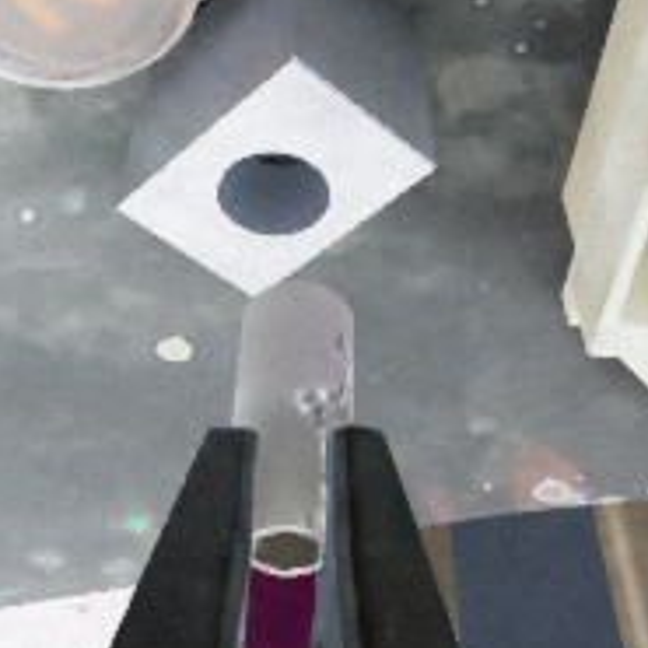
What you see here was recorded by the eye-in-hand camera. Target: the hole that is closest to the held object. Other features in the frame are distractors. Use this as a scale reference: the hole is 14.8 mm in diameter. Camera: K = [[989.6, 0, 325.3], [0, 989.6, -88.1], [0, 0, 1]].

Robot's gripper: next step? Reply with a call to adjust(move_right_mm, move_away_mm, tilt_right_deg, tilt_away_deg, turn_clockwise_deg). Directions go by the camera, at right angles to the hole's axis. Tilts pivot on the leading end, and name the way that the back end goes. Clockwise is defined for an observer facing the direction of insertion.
adjust(-3.7, 2.0, 1, 0, 0)
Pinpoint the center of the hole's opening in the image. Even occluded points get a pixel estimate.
(273, 195)
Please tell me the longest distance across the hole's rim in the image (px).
115 px
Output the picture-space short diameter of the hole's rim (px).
84 px
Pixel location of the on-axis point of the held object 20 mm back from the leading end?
(289, 495)
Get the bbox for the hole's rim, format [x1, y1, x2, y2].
[216, 152, 330, 236]
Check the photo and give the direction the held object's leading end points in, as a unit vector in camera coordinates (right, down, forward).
[0.02, -0.48, 0.88]
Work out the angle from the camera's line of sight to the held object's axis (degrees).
51.0 deg
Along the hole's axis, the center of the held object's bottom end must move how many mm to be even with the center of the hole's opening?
20 mm
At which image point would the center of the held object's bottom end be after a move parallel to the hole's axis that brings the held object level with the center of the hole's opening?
(303, 185)
